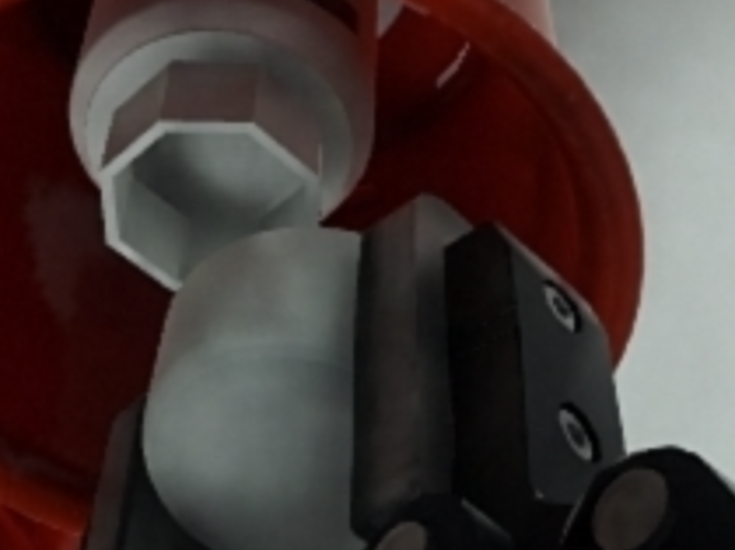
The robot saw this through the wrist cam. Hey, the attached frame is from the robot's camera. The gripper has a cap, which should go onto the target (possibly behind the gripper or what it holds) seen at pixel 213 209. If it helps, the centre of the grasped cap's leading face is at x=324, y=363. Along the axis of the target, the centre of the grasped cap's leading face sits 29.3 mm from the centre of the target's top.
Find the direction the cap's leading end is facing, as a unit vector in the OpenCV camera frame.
[0.10, -0.54, 0.83]
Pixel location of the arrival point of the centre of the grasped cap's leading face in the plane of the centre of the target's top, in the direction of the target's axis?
x=332, y=183
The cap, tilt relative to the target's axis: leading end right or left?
Right
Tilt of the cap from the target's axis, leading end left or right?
Right
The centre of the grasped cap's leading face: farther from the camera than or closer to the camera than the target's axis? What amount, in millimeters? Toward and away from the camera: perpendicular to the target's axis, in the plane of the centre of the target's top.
Closer, 5.3 mm
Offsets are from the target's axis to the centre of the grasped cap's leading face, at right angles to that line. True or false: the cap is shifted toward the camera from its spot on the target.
True
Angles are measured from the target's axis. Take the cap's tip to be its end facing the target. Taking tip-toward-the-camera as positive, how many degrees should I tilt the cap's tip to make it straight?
3.9 degrees
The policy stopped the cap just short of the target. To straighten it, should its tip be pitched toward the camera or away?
Its tip should be pitched toward the camera.
